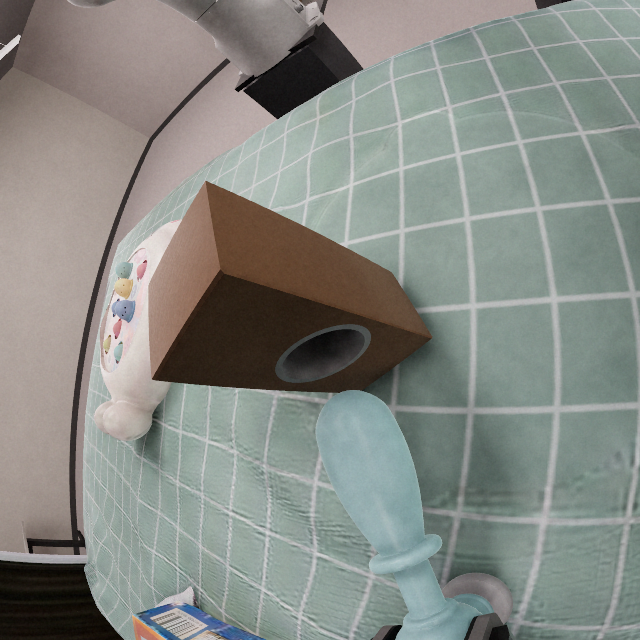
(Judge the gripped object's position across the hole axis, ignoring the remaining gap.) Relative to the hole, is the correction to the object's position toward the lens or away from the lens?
Toward the lens
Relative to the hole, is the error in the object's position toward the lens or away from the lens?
Away from the lens
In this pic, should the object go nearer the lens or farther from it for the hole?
Nearer
